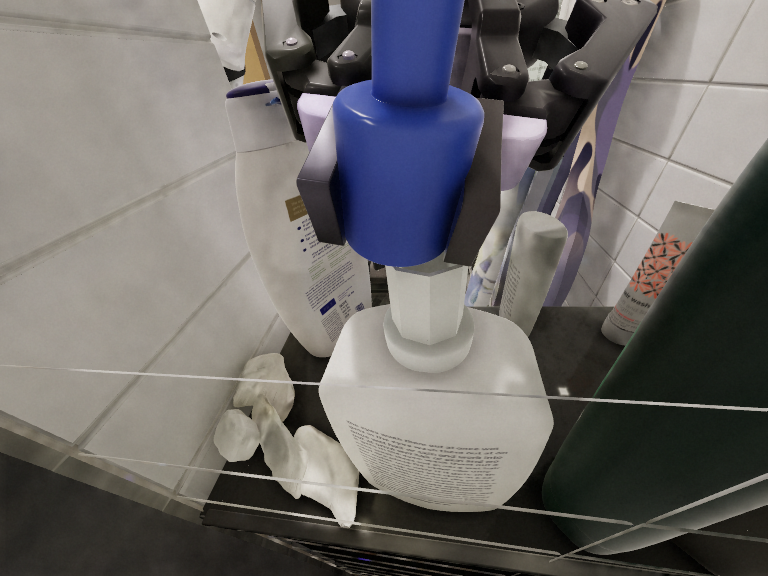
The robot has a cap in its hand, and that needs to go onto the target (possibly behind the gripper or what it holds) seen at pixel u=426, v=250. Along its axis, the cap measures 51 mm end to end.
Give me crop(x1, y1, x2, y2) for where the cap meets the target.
crop(170, 0, 540, 370)
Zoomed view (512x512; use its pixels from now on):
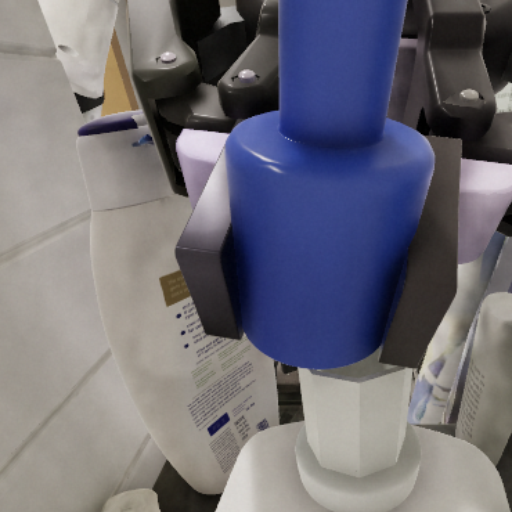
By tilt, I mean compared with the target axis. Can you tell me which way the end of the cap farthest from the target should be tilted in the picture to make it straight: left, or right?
Left
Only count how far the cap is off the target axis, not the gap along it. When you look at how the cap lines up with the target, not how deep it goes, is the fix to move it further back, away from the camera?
No
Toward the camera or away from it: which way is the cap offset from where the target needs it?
Away
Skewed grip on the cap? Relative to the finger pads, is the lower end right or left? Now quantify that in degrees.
0°
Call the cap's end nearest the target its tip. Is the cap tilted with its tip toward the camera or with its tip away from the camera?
It's tilted 11° with its tip away from the camera.
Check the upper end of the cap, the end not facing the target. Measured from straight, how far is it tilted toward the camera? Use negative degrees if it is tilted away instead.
11°
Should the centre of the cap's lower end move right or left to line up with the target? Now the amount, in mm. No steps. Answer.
Right, 8 mm
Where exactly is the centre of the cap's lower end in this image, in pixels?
(314, 316)
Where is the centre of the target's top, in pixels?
(354, 347)
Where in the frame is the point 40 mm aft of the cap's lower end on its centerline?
(338, 47)
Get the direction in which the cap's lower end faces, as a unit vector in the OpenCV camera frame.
[-0.03, 0.63, 0.78]
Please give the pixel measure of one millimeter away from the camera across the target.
2.5
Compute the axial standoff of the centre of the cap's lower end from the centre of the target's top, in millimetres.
7 mm
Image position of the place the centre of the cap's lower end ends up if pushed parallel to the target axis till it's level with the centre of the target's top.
(317, 346)
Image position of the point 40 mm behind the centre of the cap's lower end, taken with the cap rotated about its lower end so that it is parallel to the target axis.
(291, 47)
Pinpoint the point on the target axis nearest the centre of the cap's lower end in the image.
(354, 316)
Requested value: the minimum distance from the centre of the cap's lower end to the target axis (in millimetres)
8 mm
